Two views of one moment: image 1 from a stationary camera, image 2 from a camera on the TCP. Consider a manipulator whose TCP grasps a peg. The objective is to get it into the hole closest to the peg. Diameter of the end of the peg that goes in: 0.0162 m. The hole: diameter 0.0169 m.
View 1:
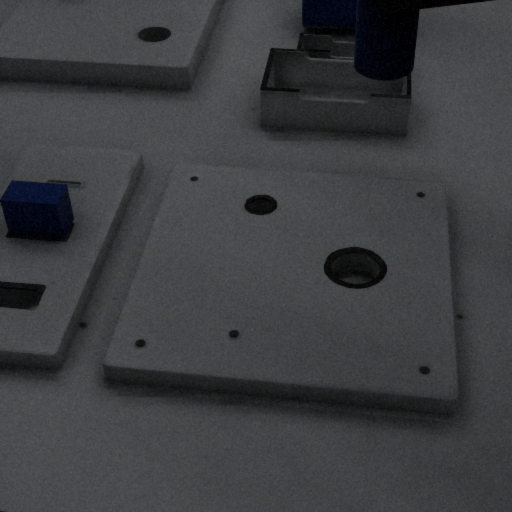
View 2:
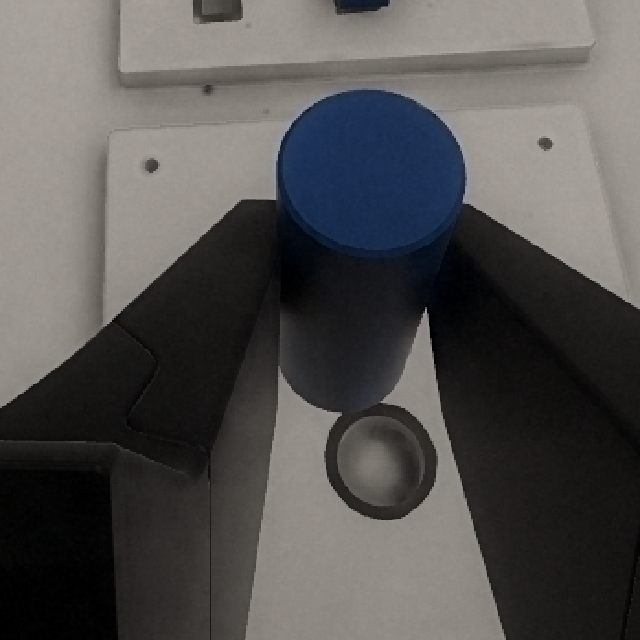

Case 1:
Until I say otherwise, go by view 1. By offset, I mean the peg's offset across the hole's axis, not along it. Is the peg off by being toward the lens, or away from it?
Toward the lens, 12.2 mm.

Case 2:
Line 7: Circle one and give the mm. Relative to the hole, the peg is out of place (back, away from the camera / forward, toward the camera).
Forward, toward the camera, 12.2 mm

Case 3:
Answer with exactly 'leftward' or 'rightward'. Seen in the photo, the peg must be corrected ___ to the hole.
leftward

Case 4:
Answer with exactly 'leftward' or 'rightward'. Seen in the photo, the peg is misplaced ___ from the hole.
rightward
